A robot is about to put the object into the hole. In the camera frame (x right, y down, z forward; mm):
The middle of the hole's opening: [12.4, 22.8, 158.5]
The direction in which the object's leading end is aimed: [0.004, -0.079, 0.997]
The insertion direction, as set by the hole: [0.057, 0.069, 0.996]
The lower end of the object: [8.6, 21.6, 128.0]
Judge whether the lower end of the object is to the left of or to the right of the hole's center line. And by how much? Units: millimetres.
Left, 2 mm
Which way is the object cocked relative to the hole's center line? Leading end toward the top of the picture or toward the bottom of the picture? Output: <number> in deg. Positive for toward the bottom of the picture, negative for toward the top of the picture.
-8
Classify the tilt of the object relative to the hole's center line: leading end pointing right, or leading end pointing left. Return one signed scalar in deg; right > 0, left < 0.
-3
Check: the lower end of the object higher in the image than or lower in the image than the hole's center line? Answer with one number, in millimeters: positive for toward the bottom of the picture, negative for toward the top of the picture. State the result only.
1
